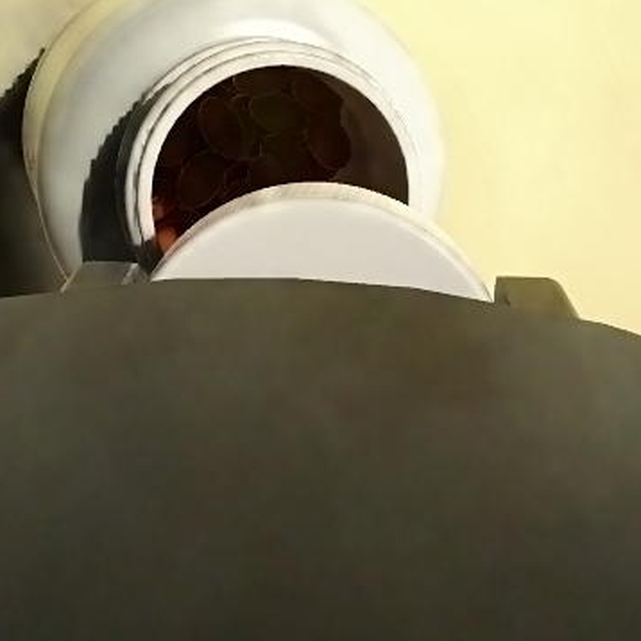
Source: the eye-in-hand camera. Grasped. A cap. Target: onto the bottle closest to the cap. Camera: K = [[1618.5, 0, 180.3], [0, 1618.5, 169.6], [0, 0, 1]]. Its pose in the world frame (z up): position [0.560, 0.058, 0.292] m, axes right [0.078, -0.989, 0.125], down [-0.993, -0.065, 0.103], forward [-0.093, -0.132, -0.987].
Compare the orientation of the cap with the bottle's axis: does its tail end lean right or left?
left

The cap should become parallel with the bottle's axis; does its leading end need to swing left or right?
left

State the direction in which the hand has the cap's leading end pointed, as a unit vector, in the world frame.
[0.03, -0.22, -0.98]

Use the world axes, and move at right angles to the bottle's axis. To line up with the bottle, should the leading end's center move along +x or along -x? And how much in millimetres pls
+x, 15.9 mm

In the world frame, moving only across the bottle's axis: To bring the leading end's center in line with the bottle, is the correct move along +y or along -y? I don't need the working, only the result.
+y

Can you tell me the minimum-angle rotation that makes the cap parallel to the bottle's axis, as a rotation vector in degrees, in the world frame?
[13, 2, 0]

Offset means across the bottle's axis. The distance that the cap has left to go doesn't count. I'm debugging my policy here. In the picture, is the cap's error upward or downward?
Downward

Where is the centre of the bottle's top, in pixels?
[281, 196]

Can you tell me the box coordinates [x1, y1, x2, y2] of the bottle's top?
[136, 52, 421, 339]

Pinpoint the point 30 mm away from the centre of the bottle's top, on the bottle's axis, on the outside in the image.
[335, 231]

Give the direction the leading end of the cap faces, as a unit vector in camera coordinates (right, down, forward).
[0.10, -0.12, 0.99]

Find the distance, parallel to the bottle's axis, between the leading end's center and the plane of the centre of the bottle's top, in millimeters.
Unclear from nearly end-on: roughly 16 to 36 mm. A side view would settle it.

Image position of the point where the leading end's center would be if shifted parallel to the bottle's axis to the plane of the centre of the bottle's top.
[276, 326]

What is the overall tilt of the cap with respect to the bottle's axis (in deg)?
12.8°
